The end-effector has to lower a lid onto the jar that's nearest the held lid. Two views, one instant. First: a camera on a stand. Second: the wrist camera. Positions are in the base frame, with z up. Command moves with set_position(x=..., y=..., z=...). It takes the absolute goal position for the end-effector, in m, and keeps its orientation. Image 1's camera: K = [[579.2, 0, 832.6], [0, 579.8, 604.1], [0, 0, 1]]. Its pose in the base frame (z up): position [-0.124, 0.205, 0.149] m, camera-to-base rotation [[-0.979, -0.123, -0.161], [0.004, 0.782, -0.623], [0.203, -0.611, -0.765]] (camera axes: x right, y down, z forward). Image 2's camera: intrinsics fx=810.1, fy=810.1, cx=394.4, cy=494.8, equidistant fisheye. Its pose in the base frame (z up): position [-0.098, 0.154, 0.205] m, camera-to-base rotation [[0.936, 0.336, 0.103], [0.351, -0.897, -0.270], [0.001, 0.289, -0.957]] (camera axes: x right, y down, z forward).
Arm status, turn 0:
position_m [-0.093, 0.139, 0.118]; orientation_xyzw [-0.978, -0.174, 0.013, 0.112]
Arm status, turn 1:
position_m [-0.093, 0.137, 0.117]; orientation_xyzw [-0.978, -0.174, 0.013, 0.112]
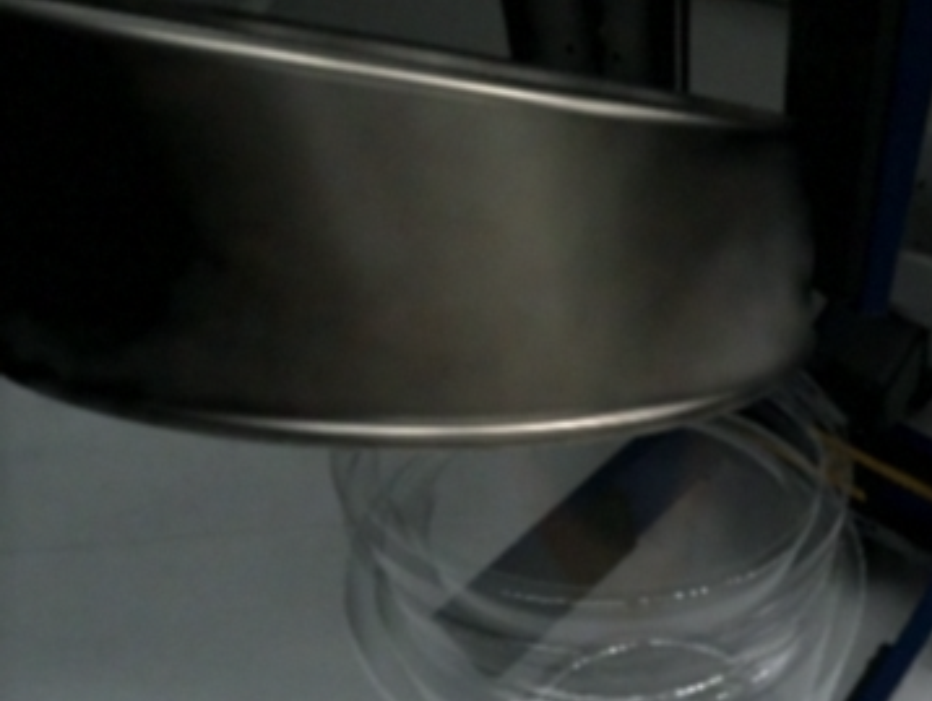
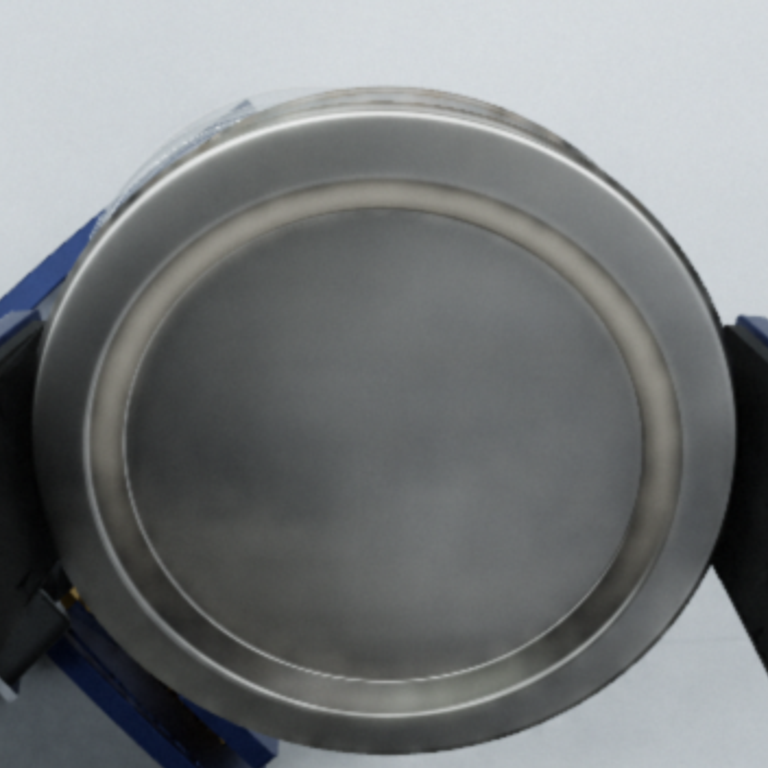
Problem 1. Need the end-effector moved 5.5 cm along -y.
set_position(x=-0.093, y=0.082, z=0.117)
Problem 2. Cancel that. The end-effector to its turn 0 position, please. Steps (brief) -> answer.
Now at [-0.093, 0.137, 0.117]
Move by [0.000, 0.002, 0.001]
x: -0.093 + 0.000 = -0.093
y: 0.137 + 0.002 = 0.139
z: 0.117 + 0.001 = 0.118
Answer: set_position(x=-0.093, y=0.139, z=0.118)
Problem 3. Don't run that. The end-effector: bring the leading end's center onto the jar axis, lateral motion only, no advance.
set_position(x=-0.107, y=0.140, z=0.117)
